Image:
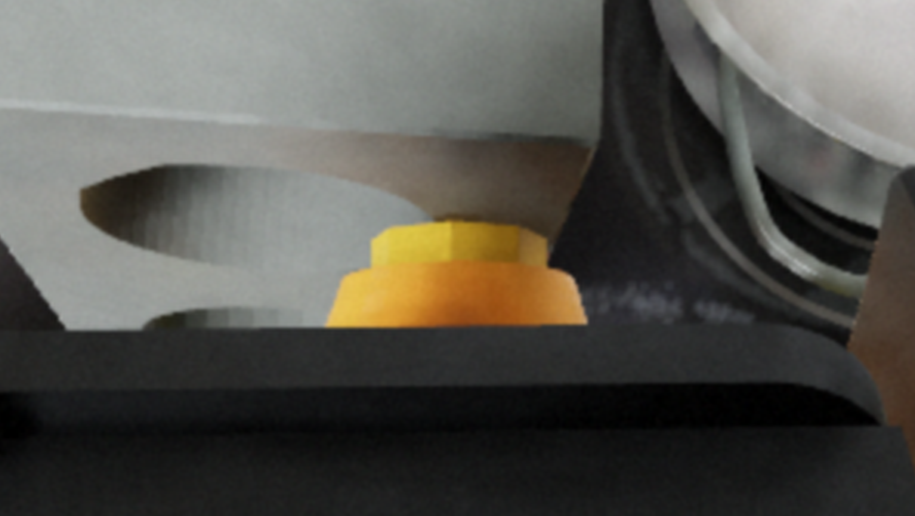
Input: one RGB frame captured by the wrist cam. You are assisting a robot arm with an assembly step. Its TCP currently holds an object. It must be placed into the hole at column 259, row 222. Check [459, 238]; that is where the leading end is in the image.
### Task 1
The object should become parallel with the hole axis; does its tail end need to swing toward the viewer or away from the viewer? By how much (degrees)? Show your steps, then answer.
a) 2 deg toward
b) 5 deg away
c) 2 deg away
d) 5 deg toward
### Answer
If it were straight, the object would be seen about 73° from end-on
It's seen about 78° from end-on
Its tail end leans 78 - 73 = 5° away from the viewer, so its leading end points toward the viewer
Answer: d
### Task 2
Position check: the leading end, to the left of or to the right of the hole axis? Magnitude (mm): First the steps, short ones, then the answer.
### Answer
Leading end at [459, 238], hole at [259, 222]
Gap along the axis ≈ 1.7 mm
Pushed straight in, it lands at [459, 223]
Its miss has a component of 200.2 px to the right
Scale that way ≈ 9.29 px/mm
Offset = 200.2 / 9.29 = 21.6 mm
Answer: right, 21.6 mm
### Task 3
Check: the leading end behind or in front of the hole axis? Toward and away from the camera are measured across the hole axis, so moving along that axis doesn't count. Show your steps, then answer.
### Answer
Leading end at [459, 238], hole at [259, 222]
Gap along the axis ≈ 1.7 mm
Pushed straight in, it lands at [459, 223]
Its miss has a component of 12.2 px toward the viewer
Scale that way ≈ 2.7 px/mm
Offset = 12.2 / 2.7 = 4.5 mm
Answer: in front
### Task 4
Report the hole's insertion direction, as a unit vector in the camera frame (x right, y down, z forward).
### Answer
[0.02, -0.95, 0.32]
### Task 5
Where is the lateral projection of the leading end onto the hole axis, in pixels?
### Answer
[258, 237]
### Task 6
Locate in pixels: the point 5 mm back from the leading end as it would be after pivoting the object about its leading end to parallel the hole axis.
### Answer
[457, 283]
